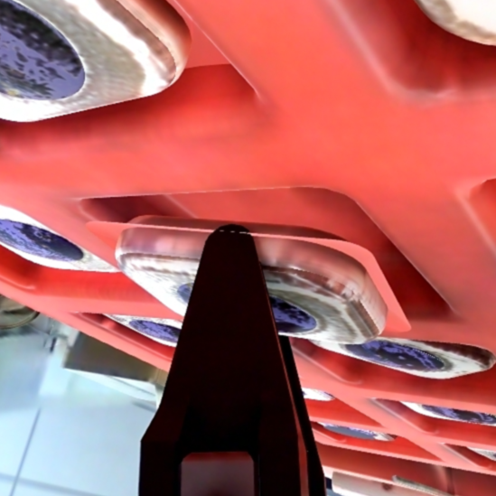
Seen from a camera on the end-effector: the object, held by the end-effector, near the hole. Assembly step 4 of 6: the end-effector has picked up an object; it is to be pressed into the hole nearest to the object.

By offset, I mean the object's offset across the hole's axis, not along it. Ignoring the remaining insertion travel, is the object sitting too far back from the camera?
No.
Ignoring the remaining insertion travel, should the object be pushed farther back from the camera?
Yes.
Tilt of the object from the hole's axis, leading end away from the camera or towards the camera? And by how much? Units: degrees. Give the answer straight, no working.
Away, 1°
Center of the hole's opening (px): (266, 262)
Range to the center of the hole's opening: 13.7 cm
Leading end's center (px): (257, 258)
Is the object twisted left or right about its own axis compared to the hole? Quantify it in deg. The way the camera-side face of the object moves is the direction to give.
Right, 11°
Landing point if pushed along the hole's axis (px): (258, 254)
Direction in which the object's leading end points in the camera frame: [0.25, -0.88, 0.40]
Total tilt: 1°
